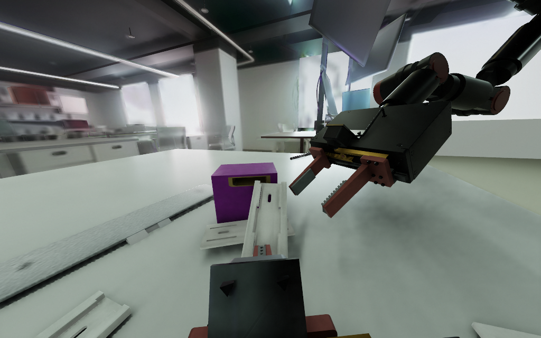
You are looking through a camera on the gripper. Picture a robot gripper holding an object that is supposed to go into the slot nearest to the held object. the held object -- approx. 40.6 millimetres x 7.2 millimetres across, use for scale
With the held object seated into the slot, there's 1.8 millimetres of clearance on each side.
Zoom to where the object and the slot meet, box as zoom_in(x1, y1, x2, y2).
zoom_in(200, 140, 340, 280)
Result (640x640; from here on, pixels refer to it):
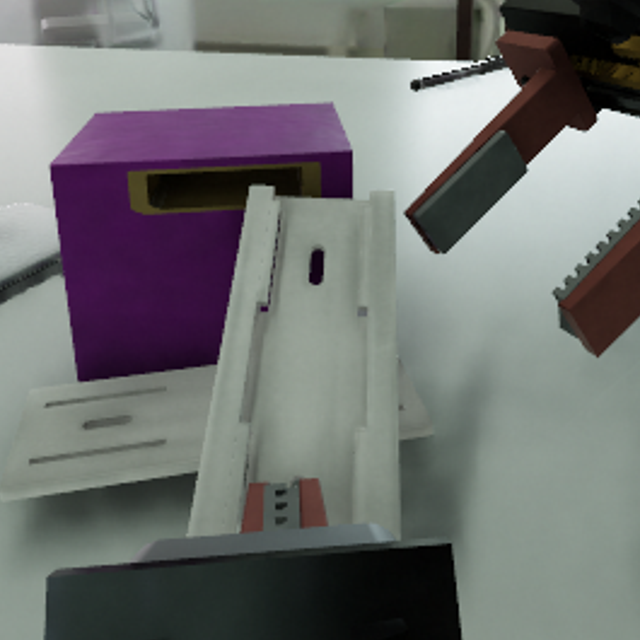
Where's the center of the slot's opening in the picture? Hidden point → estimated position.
(225, 188)
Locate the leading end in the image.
(322, 195)
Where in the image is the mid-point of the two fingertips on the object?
(286, 530)
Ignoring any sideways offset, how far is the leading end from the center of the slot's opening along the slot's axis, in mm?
5 mm
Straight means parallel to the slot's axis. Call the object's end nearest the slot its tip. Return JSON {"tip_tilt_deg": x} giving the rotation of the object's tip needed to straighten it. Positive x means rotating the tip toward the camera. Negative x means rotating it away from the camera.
{"tip_tilt_deg": -27}
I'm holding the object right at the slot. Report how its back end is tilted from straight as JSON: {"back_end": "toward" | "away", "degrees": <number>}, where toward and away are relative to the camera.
{"back_end": "away", "degrees": 27}
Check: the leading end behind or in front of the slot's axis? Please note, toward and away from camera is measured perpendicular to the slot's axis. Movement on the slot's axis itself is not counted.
Behind
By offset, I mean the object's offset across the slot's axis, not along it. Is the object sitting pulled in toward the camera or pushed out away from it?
Pushed out away from the camera, 2 mm.
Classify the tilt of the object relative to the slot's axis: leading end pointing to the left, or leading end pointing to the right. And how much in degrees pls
Right, 8°
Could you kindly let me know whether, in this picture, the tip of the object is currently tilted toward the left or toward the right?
The tip is tilted toward the right.
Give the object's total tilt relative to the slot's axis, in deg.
28°
